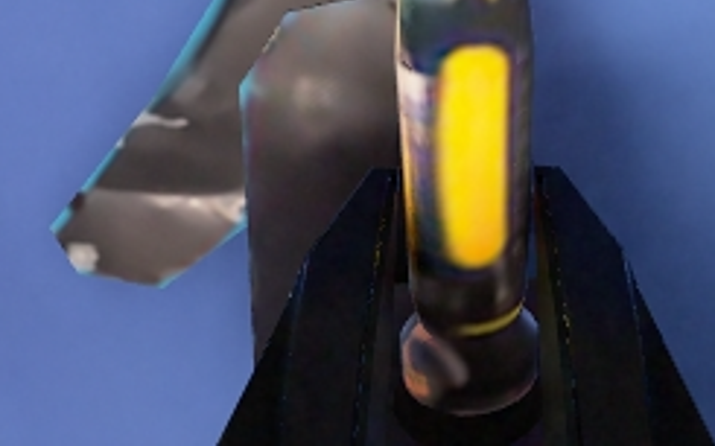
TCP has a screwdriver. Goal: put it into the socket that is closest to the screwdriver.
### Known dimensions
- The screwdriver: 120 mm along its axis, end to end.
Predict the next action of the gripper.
Tilt the screwdriver's back end 2 deg toward the viewer, pivoting on its leading end. Shift the screwdriver 2.8 mm away from the viewer. Then guide it straight in.
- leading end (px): (470, 371)
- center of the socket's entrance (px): (471, 394)
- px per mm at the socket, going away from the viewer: 6.2
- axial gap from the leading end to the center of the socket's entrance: 8.7 mm
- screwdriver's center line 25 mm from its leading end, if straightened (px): (462, 239)
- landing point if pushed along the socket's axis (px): (473, 412)
